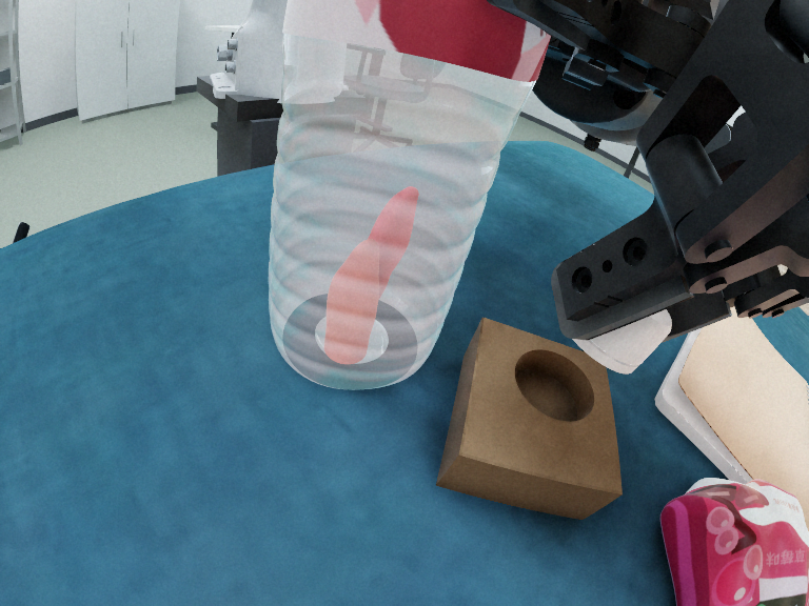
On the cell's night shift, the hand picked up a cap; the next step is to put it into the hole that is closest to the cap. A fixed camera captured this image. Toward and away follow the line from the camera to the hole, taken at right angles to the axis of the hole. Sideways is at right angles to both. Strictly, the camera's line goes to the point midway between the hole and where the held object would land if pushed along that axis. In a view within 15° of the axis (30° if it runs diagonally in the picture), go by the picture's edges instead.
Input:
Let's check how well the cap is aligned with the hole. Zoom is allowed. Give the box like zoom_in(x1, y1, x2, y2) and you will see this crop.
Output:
zoom_in(450, 250, 690, 490)
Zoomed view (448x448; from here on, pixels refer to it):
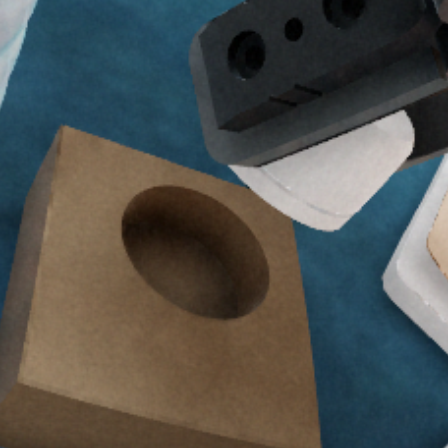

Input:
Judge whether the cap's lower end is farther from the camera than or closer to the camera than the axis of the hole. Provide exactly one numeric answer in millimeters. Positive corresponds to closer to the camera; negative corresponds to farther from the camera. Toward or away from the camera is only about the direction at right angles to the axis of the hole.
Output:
+1

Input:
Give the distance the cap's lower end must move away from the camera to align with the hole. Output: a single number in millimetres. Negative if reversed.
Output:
+1

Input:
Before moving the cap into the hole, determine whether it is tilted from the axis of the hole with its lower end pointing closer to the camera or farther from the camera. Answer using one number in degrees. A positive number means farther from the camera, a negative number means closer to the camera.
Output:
-9

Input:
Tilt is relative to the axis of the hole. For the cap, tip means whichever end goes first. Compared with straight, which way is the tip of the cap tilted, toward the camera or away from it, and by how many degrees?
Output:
Toward the camera, 9°

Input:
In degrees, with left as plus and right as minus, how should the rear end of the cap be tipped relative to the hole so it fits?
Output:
+6°
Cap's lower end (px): [273, 163]
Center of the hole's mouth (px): [198, 249]
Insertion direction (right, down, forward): [-0.21, 0.74, 0.64]
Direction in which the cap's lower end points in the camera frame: [-0.39, 0.72, 0.57]
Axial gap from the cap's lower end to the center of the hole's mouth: 27 mm
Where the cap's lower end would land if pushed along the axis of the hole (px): [202, 258]
